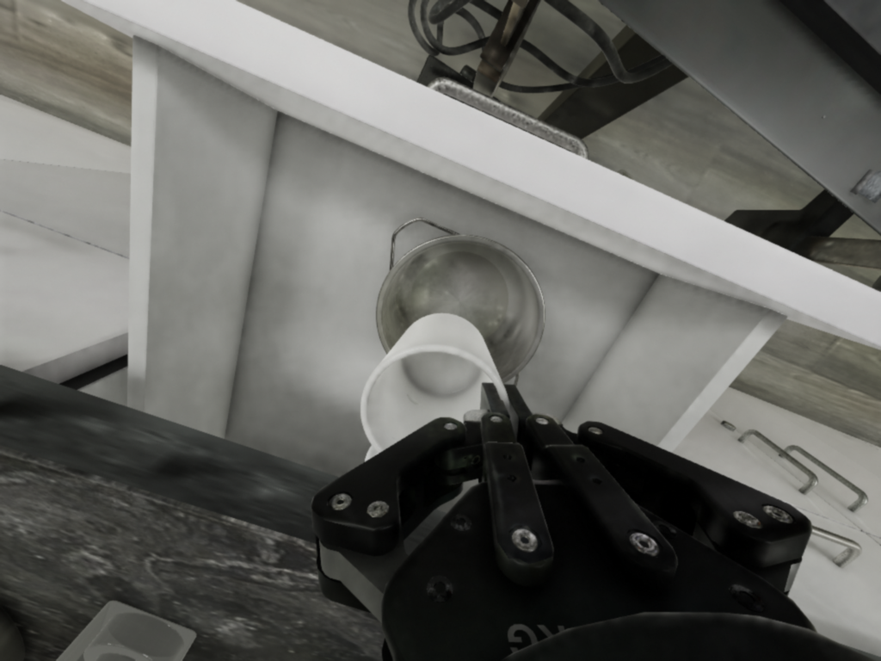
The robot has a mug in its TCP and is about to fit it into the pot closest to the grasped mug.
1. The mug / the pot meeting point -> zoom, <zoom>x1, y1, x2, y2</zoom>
<zoom>260, 140, 640, 520</zoom>
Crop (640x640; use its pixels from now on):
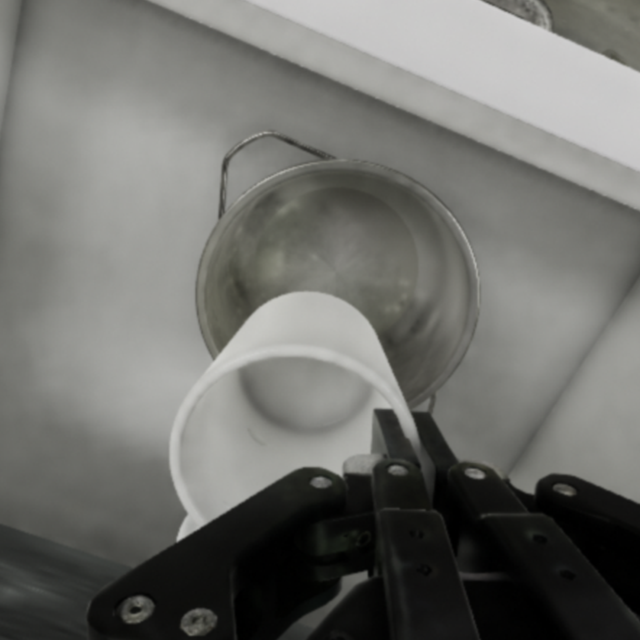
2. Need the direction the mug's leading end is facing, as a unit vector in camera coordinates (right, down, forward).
[0.05, -0.27, 0.96]
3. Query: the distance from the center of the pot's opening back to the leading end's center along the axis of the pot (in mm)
5.1
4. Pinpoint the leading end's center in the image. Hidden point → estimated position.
(307, 363)
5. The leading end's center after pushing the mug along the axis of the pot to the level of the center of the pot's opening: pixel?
(308, 358)
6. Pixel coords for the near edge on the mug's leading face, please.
(311, 291)
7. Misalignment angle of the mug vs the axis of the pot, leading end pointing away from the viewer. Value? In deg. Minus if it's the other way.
5
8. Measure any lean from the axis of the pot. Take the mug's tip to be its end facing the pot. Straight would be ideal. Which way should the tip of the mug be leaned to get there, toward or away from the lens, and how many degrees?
Toward the lens, 5°
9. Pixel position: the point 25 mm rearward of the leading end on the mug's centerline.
(304, 386)
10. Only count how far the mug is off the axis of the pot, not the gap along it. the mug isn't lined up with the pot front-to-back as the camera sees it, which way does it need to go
forward, toward the camera
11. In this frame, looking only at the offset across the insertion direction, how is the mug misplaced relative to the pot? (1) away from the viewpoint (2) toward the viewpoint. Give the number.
1
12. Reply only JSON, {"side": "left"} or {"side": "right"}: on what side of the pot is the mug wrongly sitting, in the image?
{"side": "left"}
